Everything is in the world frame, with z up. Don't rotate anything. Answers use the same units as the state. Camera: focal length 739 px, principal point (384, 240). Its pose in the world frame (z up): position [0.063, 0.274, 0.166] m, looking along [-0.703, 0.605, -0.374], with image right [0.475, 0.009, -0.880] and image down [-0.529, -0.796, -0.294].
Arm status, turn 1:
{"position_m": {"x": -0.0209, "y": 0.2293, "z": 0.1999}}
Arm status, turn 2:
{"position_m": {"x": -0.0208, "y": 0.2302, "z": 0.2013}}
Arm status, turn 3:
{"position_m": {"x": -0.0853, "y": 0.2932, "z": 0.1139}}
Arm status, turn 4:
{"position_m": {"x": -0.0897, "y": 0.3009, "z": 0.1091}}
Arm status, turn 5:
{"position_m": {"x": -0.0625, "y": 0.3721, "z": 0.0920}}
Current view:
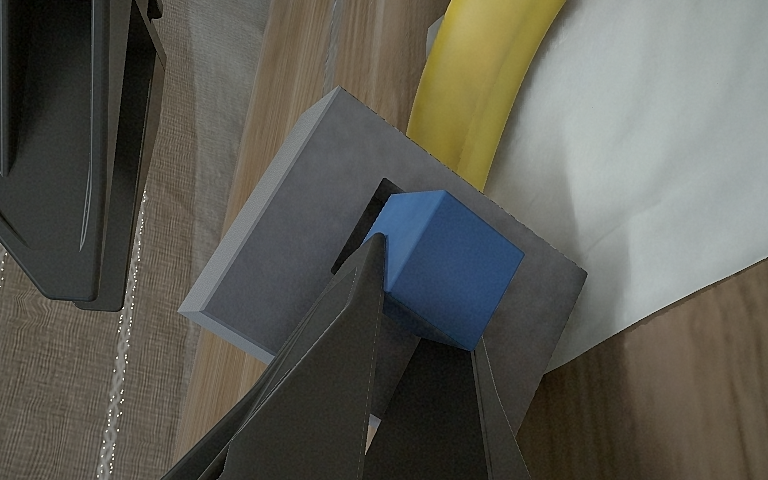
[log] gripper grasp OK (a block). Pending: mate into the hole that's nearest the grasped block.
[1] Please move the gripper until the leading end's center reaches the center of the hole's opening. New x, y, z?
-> {"x": -0.0629, "y": 0.3759, "z": 0.0924}
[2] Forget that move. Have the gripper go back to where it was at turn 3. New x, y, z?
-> {"x": -0.0853, "y": 0.2932, "z": 0.1139}
